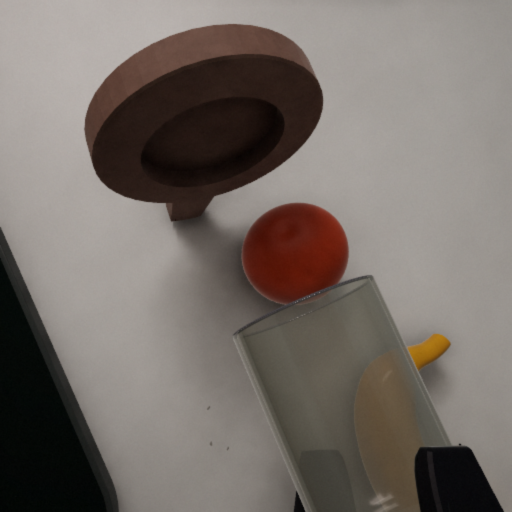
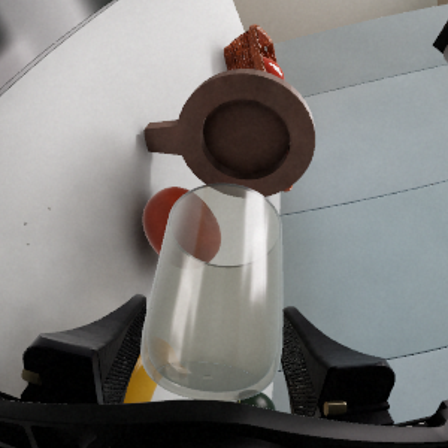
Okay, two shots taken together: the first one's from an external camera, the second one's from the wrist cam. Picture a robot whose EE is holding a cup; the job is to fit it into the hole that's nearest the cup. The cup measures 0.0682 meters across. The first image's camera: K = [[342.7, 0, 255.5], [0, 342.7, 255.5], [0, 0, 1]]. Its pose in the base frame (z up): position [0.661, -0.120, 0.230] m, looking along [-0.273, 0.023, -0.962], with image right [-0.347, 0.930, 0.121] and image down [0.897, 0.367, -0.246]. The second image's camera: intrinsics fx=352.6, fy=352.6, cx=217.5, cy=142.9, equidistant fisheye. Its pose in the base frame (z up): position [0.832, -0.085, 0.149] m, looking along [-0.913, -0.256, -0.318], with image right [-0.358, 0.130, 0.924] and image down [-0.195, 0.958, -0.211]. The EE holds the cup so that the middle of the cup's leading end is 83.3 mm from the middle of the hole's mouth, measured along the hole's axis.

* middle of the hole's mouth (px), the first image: (215, 149)
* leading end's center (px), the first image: (302, 307)
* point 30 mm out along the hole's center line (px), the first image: (235, 206)
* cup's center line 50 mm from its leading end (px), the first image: (351, 419)
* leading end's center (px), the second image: (224, 229)
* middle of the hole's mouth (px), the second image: (244, 141)
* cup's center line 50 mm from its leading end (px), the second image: (217, 295)
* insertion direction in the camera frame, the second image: [0.19, -0.47, 0.86]
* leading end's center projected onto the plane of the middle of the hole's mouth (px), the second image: (243, 158)
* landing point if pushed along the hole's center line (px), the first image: (242, 149)
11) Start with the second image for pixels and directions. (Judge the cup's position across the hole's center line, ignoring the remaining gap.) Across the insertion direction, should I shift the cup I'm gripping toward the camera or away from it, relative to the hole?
I should shift it toward the camera.
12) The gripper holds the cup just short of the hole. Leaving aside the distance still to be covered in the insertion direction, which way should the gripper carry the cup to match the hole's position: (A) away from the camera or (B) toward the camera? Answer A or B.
B
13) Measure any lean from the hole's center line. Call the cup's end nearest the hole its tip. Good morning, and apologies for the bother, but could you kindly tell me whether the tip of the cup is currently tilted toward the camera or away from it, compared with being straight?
Away
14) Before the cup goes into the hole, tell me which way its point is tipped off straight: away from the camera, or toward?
Away
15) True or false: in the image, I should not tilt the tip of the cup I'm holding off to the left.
True
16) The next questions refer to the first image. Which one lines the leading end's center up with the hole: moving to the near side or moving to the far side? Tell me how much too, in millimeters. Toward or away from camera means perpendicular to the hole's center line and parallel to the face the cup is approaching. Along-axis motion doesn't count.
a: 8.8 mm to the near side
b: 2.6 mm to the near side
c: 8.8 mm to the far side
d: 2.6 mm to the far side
a
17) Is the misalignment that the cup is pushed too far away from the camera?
Yes
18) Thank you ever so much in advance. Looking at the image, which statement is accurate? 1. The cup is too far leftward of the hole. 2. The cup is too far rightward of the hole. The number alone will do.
2
